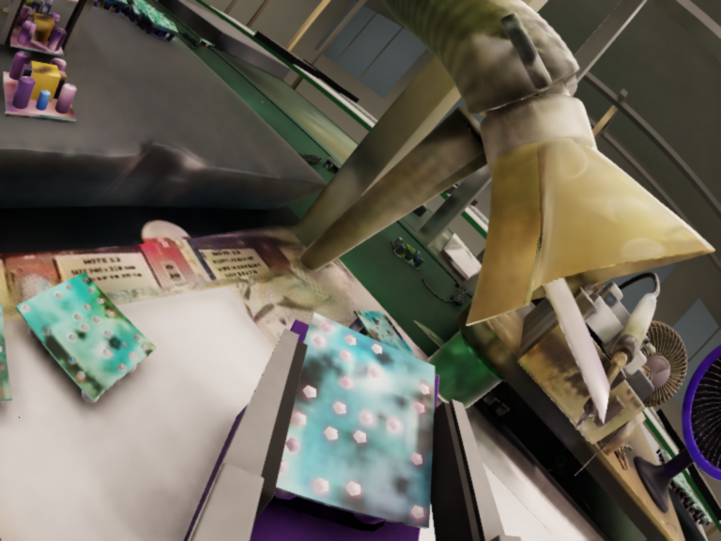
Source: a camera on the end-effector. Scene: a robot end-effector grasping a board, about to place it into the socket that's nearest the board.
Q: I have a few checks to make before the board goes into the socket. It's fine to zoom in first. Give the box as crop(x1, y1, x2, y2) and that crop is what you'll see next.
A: crop(220, 251, 510, 541)
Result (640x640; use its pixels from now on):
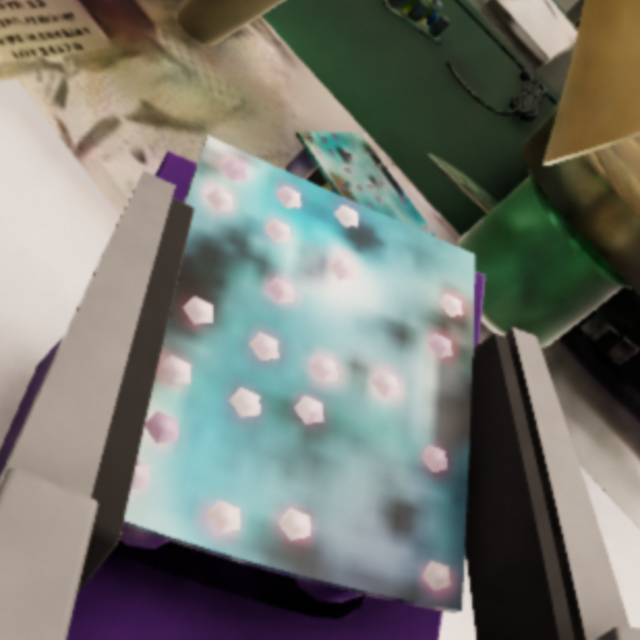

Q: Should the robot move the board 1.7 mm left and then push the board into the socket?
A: Not yet. That move goes the wrong way. Swing the board's back end 8° left, pivoting on its leading end. Turn it 4° clockwise, as seen from its back end. Shift the board 1.7 mm right. Then push it straight in.

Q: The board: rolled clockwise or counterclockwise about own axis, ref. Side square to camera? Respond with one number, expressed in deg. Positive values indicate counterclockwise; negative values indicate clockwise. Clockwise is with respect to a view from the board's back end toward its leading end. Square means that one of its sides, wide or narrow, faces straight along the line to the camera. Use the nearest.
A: +32
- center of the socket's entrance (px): [268, 424]
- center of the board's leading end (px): [263, 412]
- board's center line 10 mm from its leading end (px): [296, 384]
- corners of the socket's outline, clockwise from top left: [198, 243], [416, 326], [358, 631], [75, 537]
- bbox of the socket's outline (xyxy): [75, 243, 416, 631]
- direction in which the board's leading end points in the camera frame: [-0.45, 0.67, 0.59]
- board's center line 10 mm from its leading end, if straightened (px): [285, 380]
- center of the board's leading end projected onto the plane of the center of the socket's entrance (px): [256, 421]
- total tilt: 8°
